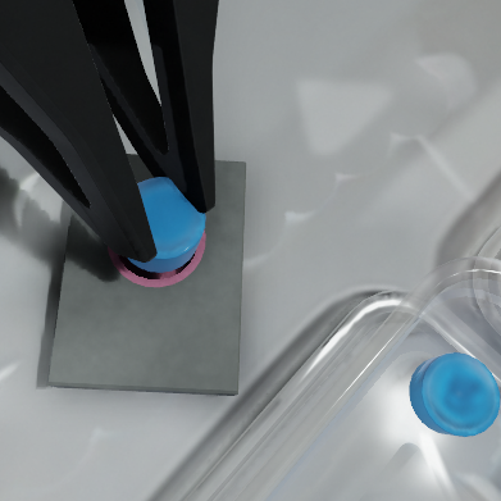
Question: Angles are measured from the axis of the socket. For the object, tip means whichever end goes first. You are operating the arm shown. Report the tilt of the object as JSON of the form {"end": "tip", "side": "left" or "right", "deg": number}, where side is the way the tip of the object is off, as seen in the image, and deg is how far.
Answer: {"end": "tip", "side": "left", "deg": 6}
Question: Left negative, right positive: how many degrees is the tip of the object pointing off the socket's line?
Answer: -6°
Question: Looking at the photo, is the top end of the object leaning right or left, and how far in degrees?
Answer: Right, 6°
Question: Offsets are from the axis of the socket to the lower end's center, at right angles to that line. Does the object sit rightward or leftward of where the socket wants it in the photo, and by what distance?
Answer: Rightward, 0.6 mm
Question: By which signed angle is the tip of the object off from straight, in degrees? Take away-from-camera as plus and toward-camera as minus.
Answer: -4°
